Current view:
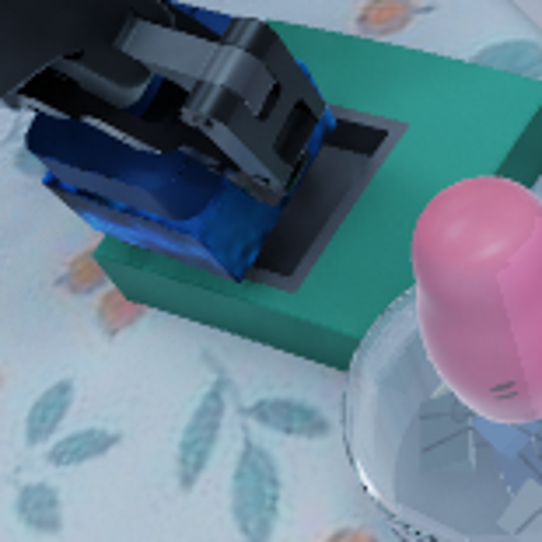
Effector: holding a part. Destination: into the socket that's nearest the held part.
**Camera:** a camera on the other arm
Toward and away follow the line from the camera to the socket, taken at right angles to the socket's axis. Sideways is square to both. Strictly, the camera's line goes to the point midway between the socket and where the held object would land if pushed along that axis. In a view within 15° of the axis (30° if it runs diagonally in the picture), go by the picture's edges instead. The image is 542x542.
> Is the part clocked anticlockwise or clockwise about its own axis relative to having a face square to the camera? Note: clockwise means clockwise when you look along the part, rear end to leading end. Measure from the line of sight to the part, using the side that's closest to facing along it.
Anticlockwise
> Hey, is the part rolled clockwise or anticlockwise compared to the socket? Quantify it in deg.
2° clockwise
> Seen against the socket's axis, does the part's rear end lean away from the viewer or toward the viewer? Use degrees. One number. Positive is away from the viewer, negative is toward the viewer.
-10
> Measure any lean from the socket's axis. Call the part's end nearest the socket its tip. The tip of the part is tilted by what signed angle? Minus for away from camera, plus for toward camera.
-10°
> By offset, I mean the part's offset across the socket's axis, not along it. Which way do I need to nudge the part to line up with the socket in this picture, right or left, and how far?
Right, 13.7 mm
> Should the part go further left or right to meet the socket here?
right
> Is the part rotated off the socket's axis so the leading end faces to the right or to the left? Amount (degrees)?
5° right
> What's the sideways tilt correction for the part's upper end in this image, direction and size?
Right, 5°
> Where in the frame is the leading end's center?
[211, 174]
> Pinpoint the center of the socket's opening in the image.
[263, 180]
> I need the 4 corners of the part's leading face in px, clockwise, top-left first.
[187, 75], [338, 122], [240, 284], [92, 229]
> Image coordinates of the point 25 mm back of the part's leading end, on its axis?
[184, 140]
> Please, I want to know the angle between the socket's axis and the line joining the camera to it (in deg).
43
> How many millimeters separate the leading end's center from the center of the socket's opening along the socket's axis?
13.6 mm
